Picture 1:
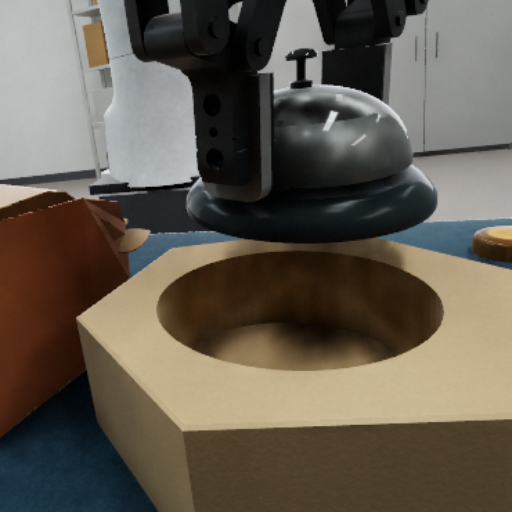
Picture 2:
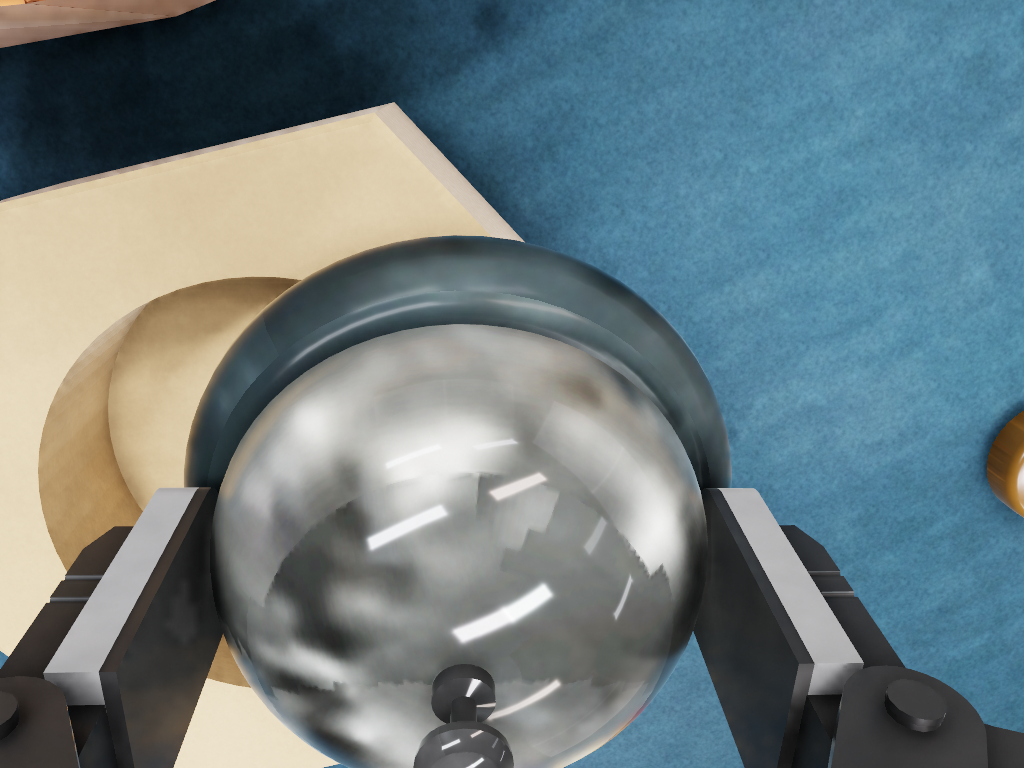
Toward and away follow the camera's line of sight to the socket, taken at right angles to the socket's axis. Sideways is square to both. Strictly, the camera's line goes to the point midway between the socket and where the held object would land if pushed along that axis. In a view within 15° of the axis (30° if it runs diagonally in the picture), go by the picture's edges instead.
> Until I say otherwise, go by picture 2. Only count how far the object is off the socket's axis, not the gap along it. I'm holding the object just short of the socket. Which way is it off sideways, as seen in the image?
Right.
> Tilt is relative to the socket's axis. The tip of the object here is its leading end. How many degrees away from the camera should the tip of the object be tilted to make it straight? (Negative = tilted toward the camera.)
4°
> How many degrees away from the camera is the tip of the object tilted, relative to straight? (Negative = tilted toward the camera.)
-4°
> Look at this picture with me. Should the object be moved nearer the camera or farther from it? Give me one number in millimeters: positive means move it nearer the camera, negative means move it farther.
-20 mm
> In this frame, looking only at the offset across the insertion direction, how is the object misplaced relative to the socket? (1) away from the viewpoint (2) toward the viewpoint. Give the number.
2
